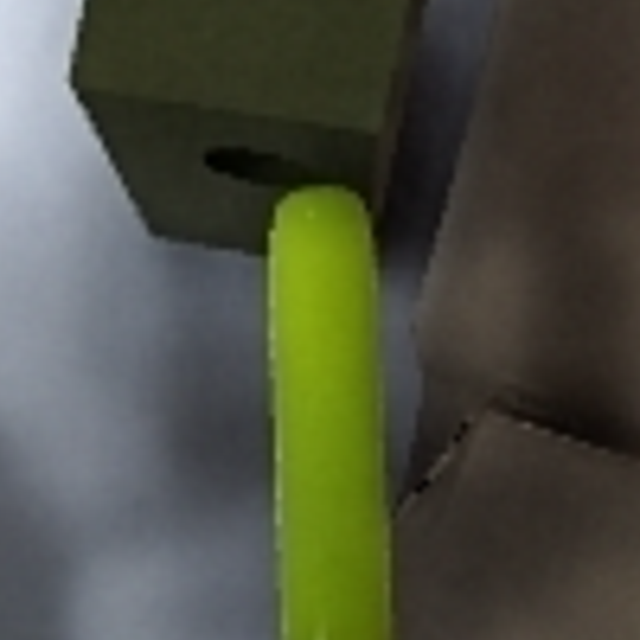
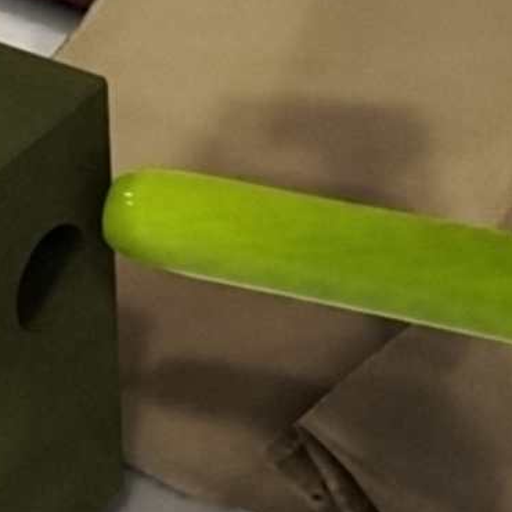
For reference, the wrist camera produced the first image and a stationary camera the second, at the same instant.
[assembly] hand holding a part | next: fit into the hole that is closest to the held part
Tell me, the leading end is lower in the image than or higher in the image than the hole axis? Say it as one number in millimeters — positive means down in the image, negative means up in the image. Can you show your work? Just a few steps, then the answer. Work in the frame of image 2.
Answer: Leading end at (111, 208), hole at (51, 279)
Gap along the axis ≈ 3.6 mm
Pushed straight in, it lands at (86, 198)
Its miss has a component of 87.9 px up in the image
Scale that way ≈ 8.52 px/mm
Offset = 87.9 / 8.52 = 10.3 mm
So: -10.3
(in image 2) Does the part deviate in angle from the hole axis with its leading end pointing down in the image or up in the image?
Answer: down
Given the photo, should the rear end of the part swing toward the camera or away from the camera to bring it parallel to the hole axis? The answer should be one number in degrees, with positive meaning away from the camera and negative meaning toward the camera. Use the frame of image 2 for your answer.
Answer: -11
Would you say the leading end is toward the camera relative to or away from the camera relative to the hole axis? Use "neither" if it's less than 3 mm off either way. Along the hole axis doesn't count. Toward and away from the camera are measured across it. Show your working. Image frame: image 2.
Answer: Image 2: leading end at (111, 208), hole at (51, 279)
Image 1: leading end at (318, 193), hole at (260, 168)
Let g be the gap along the axis, d the offset away from image 2's camera, and s the offset downward in image 2
s ≈ -10.3 mm
In image 2 it looks 3.3 mm out along the axis: 0.88 g + 0.48 d + 0.02 s = 3.3
In image 1 it looks 6.8 mm across the axis (right is positive): 0.79 d - 0.61 s = 6.8
Solving: g = 3.6 mm, d = 0.7 mm
So: neither
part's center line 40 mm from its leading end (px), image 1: (335, 554)
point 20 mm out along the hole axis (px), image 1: (224, 338)
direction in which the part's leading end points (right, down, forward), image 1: [-0.05, -1.00, 0.00]
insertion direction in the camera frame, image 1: [0.21, -0.98, -0.03]
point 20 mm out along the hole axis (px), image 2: (197, 338)
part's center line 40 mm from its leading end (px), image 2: (451, 275)
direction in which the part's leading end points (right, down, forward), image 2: [-0.96, -0.20, 0.20]
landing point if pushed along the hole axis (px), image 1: (325, 161)
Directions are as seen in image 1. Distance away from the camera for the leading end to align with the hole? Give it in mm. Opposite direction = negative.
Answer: 7.6
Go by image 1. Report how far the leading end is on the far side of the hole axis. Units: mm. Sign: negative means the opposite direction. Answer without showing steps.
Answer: -7.6
